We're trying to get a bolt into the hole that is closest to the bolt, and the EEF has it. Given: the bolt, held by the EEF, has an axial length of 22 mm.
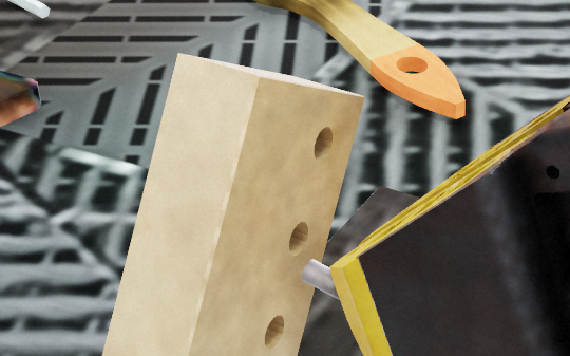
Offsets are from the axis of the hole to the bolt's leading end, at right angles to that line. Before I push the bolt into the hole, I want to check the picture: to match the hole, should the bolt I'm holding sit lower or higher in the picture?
higher
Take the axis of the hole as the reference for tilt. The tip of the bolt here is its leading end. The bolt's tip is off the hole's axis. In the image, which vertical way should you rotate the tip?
Down
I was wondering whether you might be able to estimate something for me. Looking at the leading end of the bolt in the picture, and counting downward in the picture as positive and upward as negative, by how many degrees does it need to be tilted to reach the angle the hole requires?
+7.0°
